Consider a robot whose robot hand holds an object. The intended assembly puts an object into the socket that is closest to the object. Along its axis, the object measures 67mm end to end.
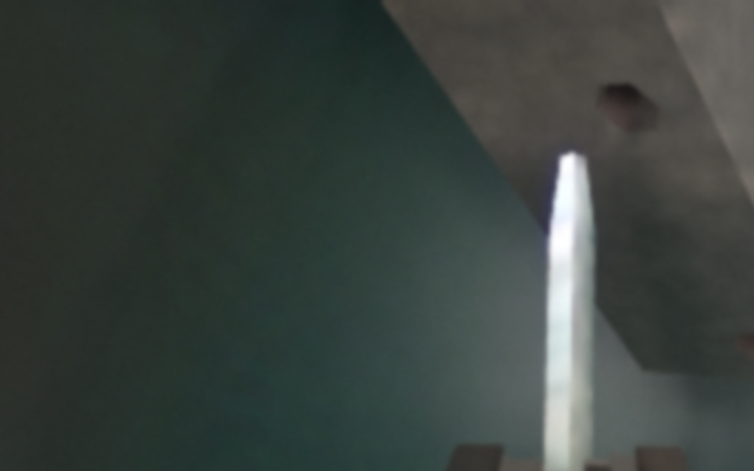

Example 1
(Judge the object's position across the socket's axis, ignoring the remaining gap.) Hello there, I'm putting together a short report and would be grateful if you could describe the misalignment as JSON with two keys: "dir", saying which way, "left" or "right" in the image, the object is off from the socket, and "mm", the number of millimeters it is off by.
{"dir": "left", "mm": 2.8}
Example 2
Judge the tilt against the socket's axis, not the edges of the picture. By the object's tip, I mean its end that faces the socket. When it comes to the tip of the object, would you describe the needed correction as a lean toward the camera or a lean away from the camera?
Toward
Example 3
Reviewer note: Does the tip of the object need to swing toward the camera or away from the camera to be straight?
The tip needs to swing 6° toward the camera.
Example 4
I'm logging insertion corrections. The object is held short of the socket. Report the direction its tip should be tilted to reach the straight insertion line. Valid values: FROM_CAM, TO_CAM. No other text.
TO_CAM
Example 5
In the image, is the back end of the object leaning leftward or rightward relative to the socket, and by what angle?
Rightward, 18°
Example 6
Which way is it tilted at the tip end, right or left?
left
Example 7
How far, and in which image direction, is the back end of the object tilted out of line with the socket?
18° to the right
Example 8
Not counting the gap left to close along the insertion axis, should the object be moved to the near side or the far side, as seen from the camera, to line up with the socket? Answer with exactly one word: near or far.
far
